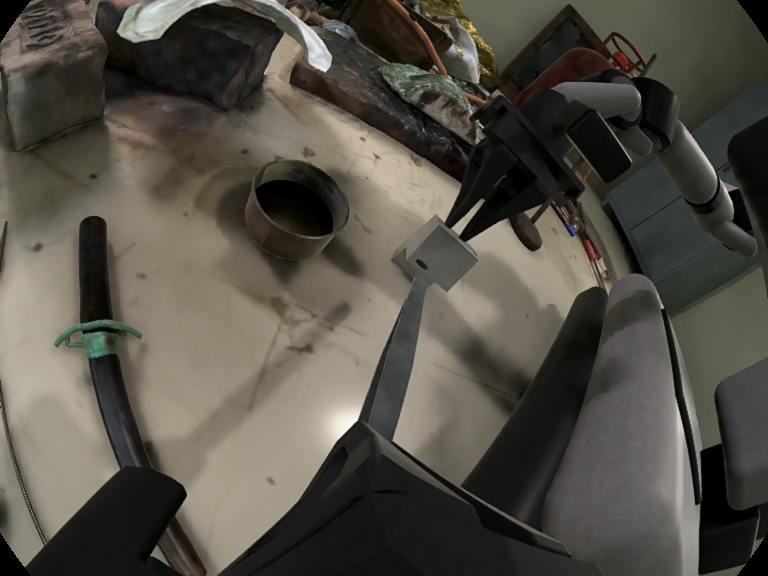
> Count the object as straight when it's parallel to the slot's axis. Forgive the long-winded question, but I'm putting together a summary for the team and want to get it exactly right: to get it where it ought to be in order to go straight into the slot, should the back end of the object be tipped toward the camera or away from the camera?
Away

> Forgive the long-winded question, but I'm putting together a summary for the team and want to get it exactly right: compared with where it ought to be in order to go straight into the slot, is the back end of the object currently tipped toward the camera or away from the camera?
Toward

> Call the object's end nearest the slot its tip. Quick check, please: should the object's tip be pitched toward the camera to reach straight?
Yes

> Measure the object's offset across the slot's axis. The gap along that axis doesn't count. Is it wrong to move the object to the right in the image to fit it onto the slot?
No

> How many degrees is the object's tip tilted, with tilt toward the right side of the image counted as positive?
9°

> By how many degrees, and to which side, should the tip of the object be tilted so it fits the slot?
9° to the left

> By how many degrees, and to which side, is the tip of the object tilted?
9° to the right
